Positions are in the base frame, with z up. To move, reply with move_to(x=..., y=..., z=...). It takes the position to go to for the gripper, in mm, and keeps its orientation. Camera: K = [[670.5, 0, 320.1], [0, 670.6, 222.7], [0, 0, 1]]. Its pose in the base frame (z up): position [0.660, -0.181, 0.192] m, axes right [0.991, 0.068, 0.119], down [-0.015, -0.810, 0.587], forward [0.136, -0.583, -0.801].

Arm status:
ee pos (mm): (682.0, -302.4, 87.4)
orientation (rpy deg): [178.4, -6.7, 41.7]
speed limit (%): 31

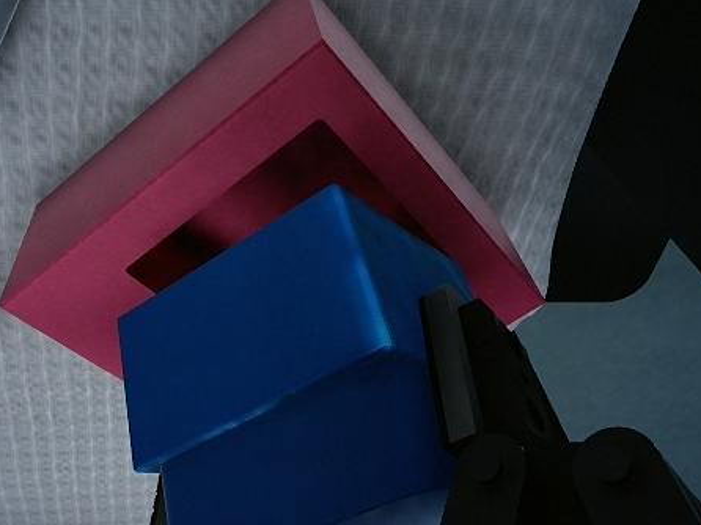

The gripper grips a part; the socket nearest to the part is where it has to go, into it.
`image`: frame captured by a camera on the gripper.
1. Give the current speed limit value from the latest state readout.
31%

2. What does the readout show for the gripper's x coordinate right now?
682.0 mm

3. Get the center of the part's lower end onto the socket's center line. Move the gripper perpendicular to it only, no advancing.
move_to(x=684.0, y=-309.5, z=87.4)
